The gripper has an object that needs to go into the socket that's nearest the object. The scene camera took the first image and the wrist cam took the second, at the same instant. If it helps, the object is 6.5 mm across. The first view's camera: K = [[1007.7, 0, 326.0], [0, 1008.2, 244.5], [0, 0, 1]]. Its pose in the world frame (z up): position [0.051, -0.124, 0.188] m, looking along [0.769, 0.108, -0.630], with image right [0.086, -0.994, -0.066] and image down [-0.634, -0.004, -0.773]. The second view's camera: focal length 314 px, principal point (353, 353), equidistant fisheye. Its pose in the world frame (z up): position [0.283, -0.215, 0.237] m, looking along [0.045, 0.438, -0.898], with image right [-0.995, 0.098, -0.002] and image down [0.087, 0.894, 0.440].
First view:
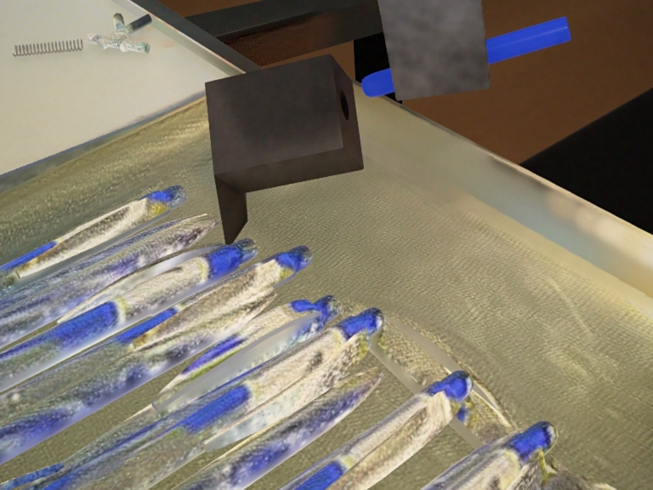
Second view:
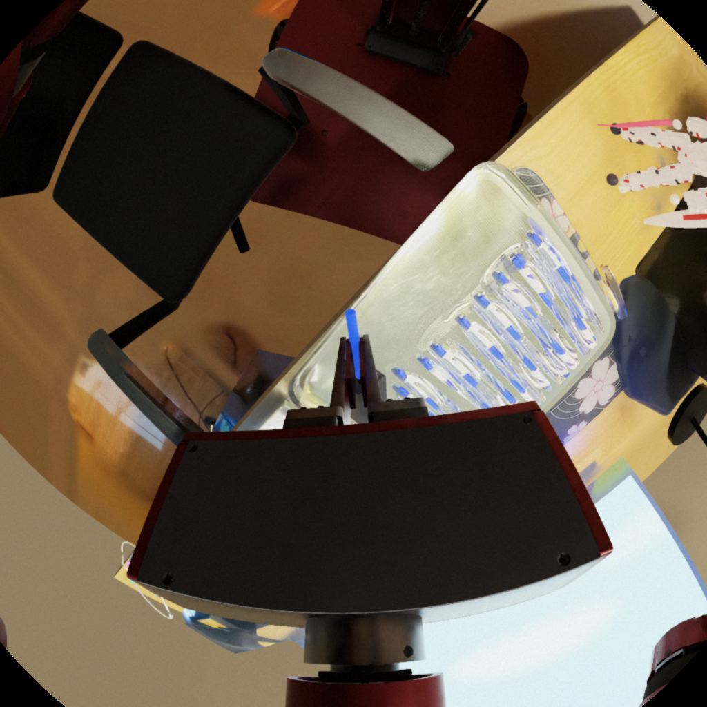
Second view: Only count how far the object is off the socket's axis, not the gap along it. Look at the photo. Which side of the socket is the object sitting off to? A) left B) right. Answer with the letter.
A

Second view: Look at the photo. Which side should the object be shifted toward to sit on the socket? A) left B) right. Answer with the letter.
B

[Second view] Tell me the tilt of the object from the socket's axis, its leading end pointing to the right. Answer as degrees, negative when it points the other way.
1.3

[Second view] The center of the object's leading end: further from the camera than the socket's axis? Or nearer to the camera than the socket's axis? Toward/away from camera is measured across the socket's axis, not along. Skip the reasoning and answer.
nearer

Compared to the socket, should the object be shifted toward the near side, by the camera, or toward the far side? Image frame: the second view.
Toward the far side, 3 mm.

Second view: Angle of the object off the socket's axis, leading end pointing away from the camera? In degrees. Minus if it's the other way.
3.7

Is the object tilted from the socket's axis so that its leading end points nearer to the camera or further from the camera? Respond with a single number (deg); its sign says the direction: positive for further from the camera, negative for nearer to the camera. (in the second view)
3.7
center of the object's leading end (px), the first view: (363, 88)
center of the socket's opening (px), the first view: (344, 105)
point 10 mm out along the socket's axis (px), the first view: (379, 97)
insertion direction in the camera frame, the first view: [-0.95, 0.17, 0.25]
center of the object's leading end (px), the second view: (360, 377)
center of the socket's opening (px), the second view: (363, 380)
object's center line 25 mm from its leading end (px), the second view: (356, 351)
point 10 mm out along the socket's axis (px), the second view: (362, 370)
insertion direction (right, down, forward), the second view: [0.10, 0.77, 0.63]
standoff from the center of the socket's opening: 0.006 m
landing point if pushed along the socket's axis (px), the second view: (360, 383)
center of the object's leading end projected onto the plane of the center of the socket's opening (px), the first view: (342, 93)
